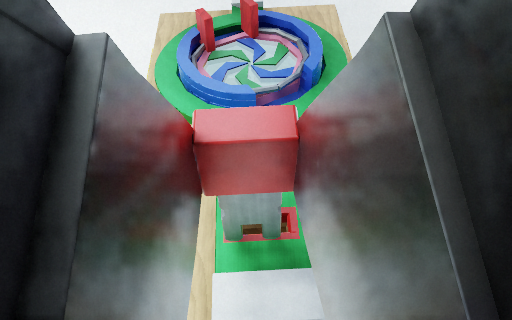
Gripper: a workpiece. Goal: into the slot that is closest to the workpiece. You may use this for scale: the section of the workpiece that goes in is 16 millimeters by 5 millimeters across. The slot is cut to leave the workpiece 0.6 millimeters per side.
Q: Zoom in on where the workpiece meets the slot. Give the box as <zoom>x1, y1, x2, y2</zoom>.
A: <zoom>120, 10, 420, 310</zoom>
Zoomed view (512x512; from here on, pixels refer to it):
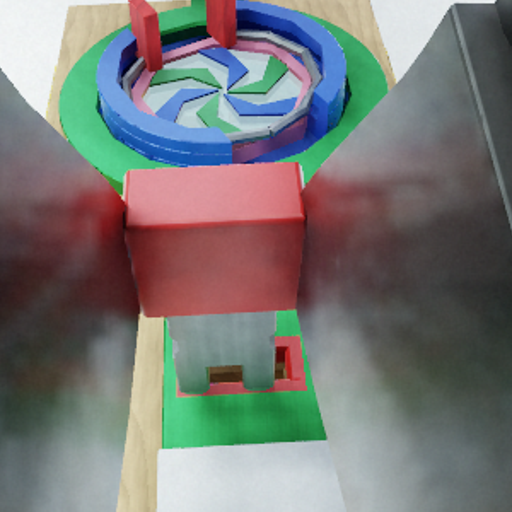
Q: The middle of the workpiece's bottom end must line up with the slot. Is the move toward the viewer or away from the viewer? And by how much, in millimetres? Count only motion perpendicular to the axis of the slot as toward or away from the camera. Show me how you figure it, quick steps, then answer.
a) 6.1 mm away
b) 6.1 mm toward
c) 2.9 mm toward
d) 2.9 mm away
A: Lower end at (226, 386), slot at (239, 365)
Gap along the axis ≈ 2.5 mm
Pushed straight in, it lands at (227, 394)
Its miss has a component of 28.5 px toward the viewer
Scale that way ≈ 4.71 px/mm
Offset = 28.5 / 4.71 = 6.1 mm
So: a
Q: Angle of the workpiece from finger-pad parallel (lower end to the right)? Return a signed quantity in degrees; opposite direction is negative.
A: 0
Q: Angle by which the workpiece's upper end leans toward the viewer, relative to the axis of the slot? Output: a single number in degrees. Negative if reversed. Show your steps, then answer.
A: If it were straight, the workpiece would be seen about 33° from end-on
It's seen about 26° from end-on
Its upper end leans 33 - 26 = 7° toward the viewer, so its lower end points away from the viewer
So: 7
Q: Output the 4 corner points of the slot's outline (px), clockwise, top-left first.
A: (191, 353), (286, 348), (289, 377), (191, 383)
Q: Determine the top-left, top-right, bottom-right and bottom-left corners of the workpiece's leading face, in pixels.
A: (185, 380), (267, 375), (268, 393), (185, 398)
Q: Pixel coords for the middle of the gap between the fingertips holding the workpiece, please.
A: (214, 192)
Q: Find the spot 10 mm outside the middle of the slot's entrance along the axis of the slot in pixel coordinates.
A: (238, 332)
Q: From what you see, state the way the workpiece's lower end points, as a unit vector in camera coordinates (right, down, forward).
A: [0.02, 0.58, 0.81]
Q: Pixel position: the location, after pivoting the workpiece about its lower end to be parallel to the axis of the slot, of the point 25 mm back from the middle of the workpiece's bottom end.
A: (220, 294)
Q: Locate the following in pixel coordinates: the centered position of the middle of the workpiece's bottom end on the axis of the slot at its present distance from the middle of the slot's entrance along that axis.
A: (239, 357)
